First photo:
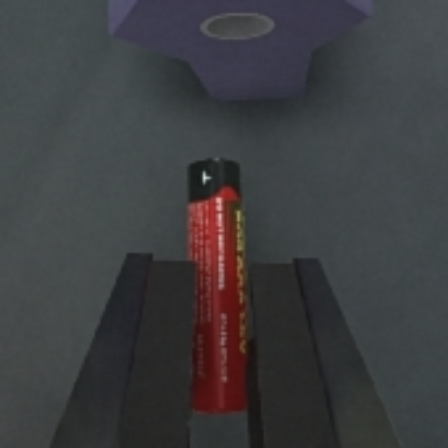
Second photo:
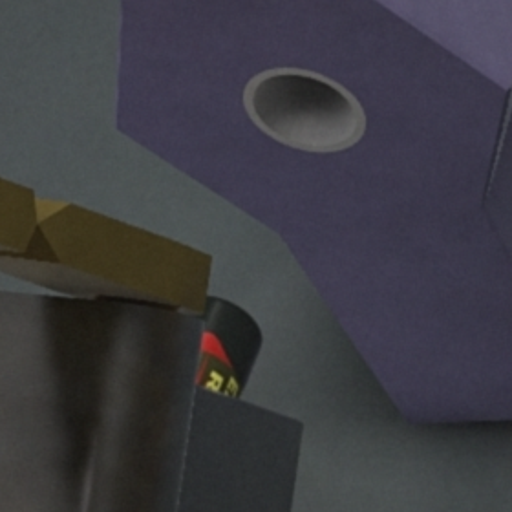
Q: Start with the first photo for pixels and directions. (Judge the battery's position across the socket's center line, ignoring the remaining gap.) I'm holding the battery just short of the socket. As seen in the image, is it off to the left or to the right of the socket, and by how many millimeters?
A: To the left, 5 mm
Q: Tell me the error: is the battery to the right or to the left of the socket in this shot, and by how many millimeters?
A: To the left, 5 millimeters
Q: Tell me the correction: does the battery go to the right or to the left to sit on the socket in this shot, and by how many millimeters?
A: To the right, 5 millimeters
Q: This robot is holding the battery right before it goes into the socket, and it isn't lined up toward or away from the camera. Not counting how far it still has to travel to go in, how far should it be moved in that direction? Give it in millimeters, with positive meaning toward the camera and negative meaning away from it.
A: +6 mm
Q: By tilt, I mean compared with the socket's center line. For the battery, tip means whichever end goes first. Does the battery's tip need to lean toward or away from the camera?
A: It needs to lean toward the camera.
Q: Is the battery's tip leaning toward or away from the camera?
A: It's leaning away from the camera.
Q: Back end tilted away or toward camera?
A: toward
